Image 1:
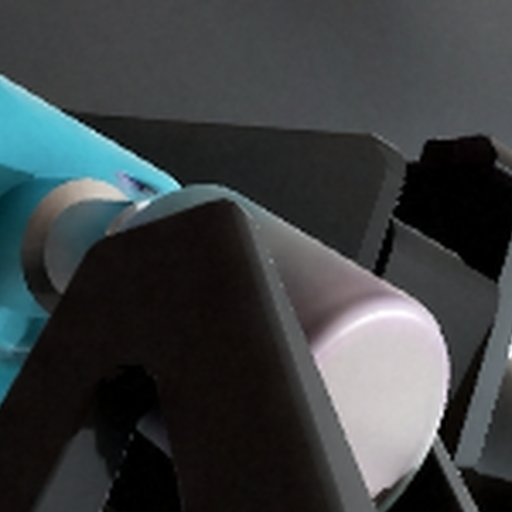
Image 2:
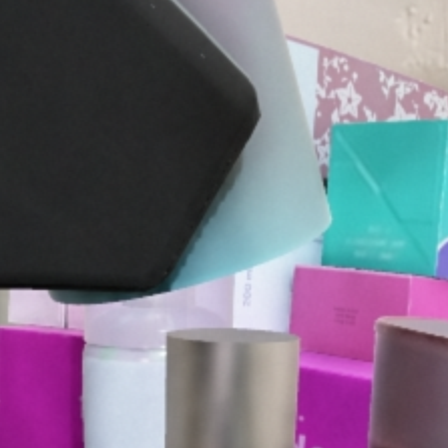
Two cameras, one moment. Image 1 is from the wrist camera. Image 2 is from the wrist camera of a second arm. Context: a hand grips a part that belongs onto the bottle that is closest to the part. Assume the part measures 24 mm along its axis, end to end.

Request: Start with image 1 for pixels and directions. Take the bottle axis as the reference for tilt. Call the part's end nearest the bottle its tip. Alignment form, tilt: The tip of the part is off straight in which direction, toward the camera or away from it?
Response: The tip is off straight by 7° toward the camera.
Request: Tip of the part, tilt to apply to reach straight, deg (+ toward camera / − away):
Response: -7°
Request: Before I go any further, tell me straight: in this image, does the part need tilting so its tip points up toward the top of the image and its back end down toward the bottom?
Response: No
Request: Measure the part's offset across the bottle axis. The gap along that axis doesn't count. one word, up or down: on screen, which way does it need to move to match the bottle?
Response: up
